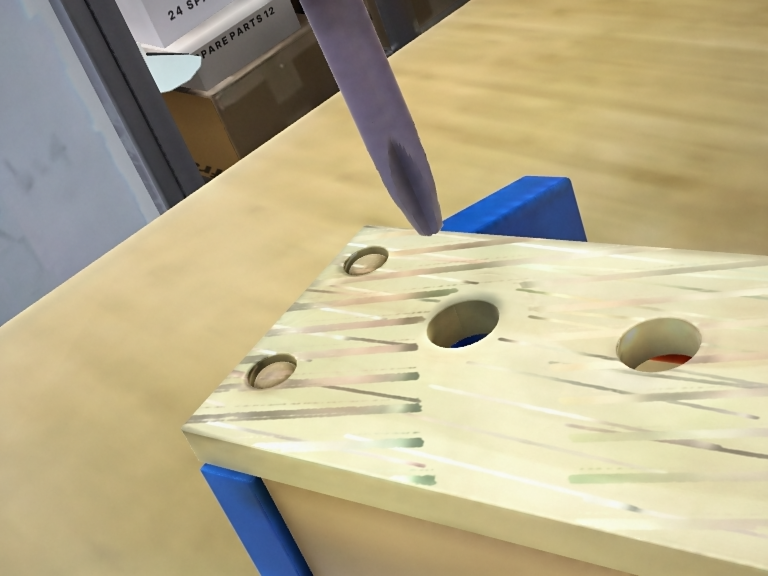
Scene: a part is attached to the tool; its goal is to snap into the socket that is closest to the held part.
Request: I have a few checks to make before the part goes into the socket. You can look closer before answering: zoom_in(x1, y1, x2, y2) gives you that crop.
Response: zoom_in(330, 30, 680, 380)
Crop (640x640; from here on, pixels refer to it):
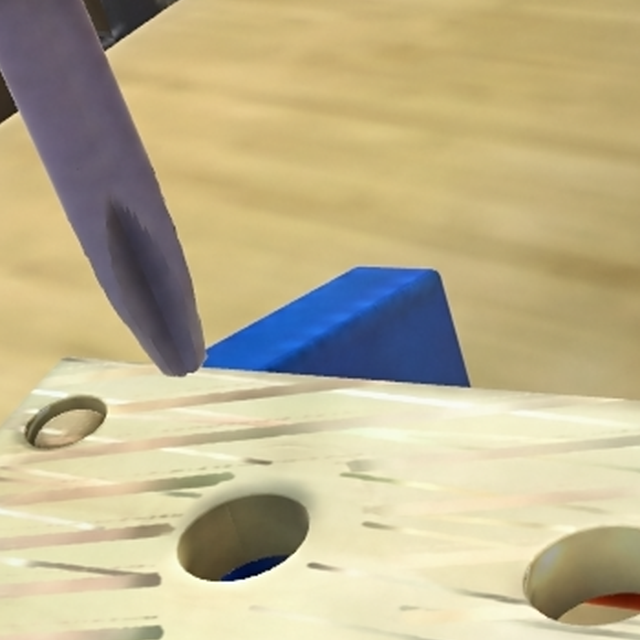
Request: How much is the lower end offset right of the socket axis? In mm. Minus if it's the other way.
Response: 0.4
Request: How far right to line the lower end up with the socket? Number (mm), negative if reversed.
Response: -0.4
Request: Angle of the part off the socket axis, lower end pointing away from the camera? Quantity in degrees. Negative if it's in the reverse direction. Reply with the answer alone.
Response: 1
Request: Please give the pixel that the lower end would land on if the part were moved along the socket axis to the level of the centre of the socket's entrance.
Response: [250, 546]
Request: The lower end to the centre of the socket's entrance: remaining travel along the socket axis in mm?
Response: 23.8 mm
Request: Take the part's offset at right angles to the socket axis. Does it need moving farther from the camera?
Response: Yes.
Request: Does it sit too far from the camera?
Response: No.
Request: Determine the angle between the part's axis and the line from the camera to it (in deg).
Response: 59
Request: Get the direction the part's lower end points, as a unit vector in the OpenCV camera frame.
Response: [0.36, 0.75, 0.55]
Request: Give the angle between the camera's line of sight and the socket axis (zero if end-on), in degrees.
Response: 55
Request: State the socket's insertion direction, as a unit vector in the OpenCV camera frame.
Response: [0.31, 0.78, 0.54]
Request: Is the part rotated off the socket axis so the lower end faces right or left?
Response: right
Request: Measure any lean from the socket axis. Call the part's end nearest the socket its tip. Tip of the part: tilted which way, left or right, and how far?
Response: 3° to the right
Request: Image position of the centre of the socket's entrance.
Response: [242, 535]
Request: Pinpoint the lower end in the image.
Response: [186, 366]
